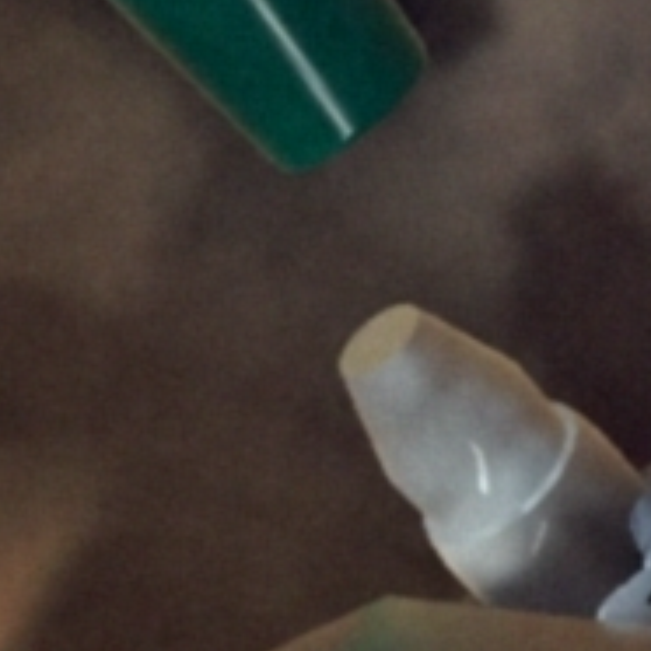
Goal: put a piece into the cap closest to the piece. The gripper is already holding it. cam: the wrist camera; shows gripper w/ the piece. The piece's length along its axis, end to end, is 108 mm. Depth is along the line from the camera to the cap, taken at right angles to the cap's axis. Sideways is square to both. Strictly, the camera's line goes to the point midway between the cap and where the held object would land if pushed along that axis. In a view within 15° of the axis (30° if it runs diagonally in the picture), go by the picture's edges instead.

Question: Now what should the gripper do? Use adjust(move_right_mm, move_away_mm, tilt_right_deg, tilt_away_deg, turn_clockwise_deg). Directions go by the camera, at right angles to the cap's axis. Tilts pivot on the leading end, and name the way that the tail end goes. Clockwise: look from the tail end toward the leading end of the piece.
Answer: adjust(10.8, 15.4, -1, -5, 0)
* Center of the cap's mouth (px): (354, 111)
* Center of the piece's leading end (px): (378, 340)
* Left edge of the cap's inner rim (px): (288, 166)
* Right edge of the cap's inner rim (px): (420, 56)
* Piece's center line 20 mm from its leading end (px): (521, 495)
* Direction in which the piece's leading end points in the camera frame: [-0.52, -0.63, -0.58]
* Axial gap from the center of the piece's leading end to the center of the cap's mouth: 0.0115 m
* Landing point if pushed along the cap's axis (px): (283, 233)
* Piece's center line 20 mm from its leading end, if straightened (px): (526, 506)
